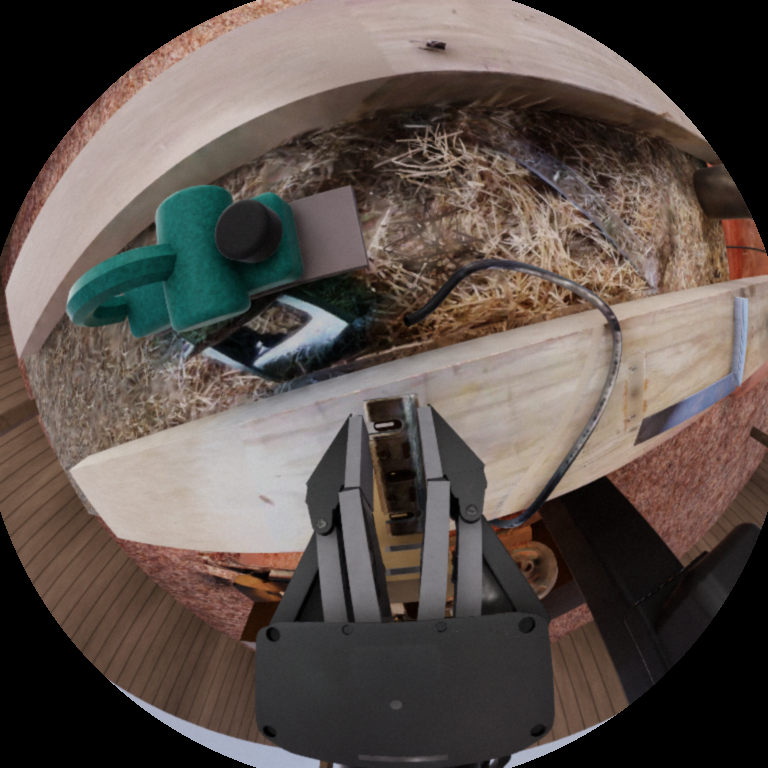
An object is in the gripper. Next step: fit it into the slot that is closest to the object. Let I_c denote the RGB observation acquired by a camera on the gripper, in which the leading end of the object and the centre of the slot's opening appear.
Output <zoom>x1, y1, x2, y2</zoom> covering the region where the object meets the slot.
<zoom>320, 390, 590, 660</zoom>
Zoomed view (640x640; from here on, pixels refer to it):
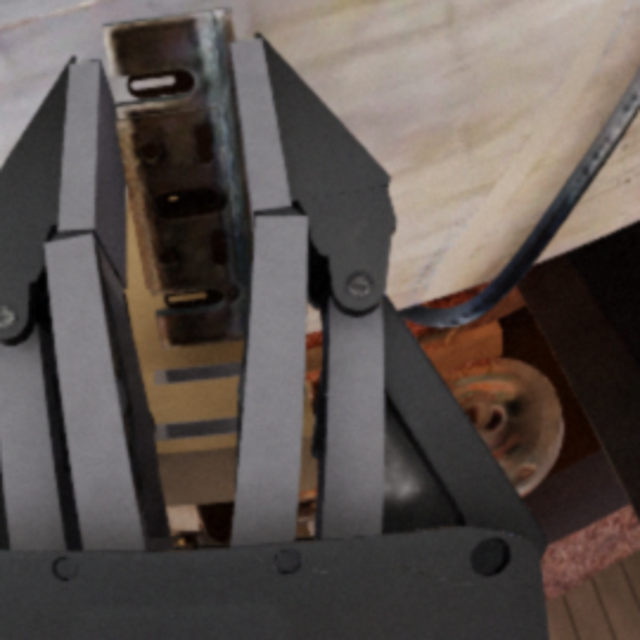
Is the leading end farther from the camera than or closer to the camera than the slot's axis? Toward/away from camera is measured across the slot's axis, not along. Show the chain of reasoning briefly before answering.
Leading end at x=215, y=341, slot at x=221, y=371
Gap along the axis ≈ 8.8 mm
Pushed straight in, it lands at x=219, y=362
Its miss has a component of 8.6 px farther from the camera
Scale that way ≈ 2.96 px/mm
Offset = 8.6 / 2.96 = 2.9 mm
Final answer: Farther
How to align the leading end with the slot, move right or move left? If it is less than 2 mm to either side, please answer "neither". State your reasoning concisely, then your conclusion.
Leading end at x=215, y=341, slot at x=221, y=371
Gap along the axis ≈ 8.8 mm
Pushed straight in, it lands at x=219, y=362
Its miss has a component of 0.8 px left
Scale that way ≈ 4.02 px/mm
Offset = 0.8 / 4.02 = 0.2 mm
Final answer: neither
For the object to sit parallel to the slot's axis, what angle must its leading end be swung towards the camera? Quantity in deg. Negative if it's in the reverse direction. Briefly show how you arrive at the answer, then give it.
If it were straight, the object would be seen about 41° from end-on
It's seen about 51° from end-on
Its rear end leans 51 - 41 = 10° farther from the camera, so its leading end points closer to the camera
Final answer: -10
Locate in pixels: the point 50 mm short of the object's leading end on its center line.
x=189, y=159
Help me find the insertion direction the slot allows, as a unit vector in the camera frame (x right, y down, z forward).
[0.15, 0.94, 0.30]
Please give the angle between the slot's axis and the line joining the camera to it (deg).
38 degrees
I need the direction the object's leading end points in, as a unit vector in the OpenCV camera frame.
[0.15, 0.98, 0.13]
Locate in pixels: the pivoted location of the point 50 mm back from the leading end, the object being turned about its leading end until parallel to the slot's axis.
x=190, y=180
